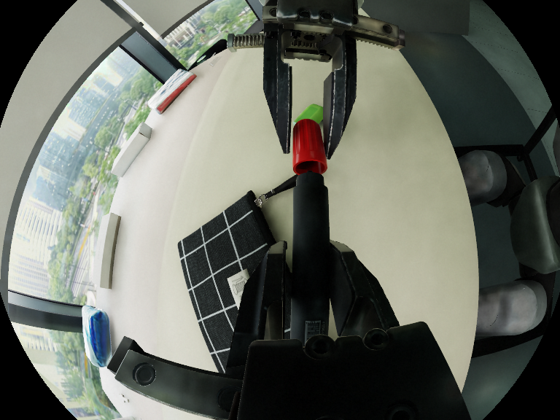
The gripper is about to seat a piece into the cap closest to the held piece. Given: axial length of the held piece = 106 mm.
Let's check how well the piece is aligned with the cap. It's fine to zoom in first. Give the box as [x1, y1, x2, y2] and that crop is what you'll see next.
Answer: [250, 150, 400, 300]
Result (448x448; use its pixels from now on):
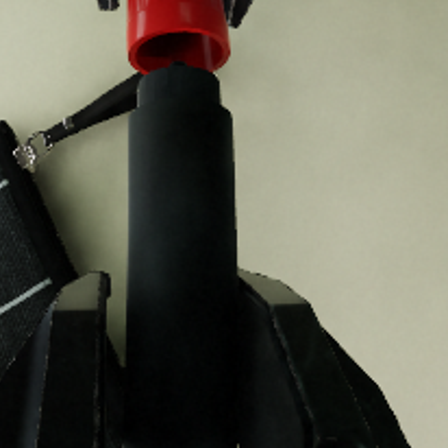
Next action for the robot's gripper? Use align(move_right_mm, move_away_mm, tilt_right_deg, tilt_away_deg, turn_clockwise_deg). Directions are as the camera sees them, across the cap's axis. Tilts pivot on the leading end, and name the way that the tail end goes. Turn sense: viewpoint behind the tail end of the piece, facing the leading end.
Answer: align(0.3, -1.7, 2, 0, 0)
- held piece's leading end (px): [178, 61]
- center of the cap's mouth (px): [179, 55]
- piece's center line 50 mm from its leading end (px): [182, 334]
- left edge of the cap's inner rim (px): [134, 58]
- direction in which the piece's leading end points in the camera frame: [0.03, -0.95, 0.32]
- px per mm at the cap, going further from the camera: 2.7
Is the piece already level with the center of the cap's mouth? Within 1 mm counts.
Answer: yes
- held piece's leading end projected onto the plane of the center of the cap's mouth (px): [178, 60]
